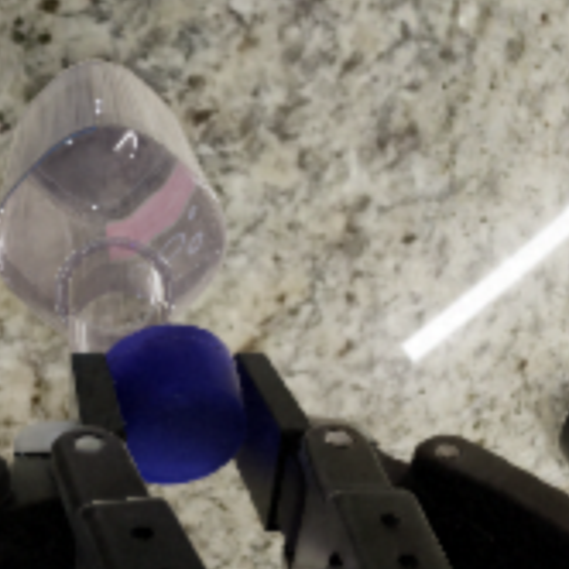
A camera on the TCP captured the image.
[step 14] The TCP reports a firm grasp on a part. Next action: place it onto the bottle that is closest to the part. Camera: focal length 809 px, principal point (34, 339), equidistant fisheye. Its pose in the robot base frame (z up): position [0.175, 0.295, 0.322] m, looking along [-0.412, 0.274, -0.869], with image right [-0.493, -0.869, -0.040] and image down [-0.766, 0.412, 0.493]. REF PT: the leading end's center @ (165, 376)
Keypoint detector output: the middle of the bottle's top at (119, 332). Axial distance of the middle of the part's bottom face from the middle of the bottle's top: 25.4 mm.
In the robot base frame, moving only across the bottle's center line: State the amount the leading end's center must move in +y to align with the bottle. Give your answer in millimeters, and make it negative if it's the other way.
9.0

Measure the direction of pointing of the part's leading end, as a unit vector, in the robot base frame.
[0.21, -0.06, -0.98]

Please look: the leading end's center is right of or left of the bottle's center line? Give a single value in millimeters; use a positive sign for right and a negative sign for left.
8.9

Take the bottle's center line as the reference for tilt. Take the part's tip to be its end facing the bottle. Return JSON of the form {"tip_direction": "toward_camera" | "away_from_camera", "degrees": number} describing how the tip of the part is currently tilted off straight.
{"tip_direction": "toward_camera", "degrees": 13}

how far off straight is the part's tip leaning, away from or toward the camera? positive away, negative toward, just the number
-13°

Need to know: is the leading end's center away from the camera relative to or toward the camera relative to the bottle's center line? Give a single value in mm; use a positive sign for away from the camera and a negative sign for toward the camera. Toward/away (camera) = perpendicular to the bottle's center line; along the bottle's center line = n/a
-2.0

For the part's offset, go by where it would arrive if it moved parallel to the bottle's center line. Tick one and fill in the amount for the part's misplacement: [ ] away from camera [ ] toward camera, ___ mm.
Toward camera, 2.0 mm

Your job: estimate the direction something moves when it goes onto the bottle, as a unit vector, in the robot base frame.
[0.00, 0.00, -1.00]

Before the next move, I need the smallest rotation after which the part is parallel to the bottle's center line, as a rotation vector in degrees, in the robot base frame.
[3, 12, 0]
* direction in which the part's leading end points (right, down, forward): [-0.01, -0.67, 0.75]
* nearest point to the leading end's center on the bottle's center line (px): (125, 389)
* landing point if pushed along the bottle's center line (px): (154, 319)
